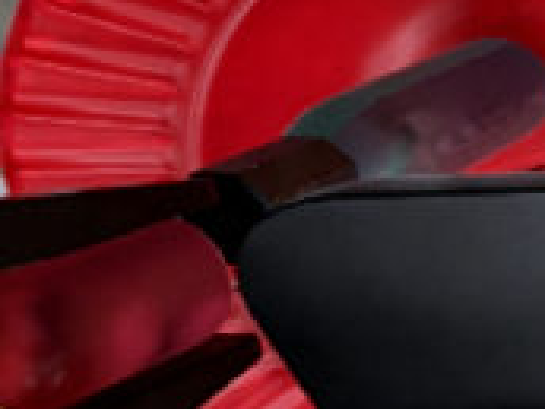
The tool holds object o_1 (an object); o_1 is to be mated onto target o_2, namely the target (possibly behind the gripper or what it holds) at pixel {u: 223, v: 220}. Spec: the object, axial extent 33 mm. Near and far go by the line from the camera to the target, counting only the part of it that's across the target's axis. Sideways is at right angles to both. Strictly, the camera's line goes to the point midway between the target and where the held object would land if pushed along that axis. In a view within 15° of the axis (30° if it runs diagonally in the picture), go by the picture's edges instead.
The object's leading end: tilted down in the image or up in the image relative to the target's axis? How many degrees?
down, 7°
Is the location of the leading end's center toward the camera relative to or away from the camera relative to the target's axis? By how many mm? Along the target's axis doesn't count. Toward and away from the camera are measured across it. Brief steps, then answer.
Leading end at [181, 276], target at [223, 220]
Gap along the axis ≈ 6.0 mm
Pushed straight on, it lands at [227, 253]
Its miss has a component of 17.5 px away from the camera
Scale that way ≈ 5.92 px/mm
Offset = 17.5 / 5.92 = 3.0 mm
Answer: away, 3.0 mm
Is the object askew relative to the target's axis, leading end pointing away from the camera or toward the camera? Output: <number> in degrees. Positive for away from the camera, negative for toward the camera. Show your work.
If it were straight, the object would be seen about 56° from end-on
It's seen about 66° from end-on
Its back end leans 66 - 56 = 10° away from the camera, so its leading end points toward the camera
Answer: -10
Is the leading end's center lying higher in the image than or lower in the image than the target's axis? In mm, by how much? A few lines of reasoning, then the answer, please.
Leading end at [181, 276], target at [223, 220]
Gap along the axis ≈ 6.0 mm
Pushed straight on, it lands at [227, 253]
Its miss has a component of 32.6 px down in the image
Scale that way ≈ 6.67 px/mm
Offset = 32.6 / 6.67 = 4.9 mm
Answer: lower, 4.9 mm
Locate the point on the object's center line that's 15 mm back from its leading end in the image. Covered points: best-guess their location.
[21, 339]
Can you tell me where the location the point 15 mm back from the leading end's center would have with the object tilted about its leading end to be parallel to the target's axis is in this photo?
[43, 343]
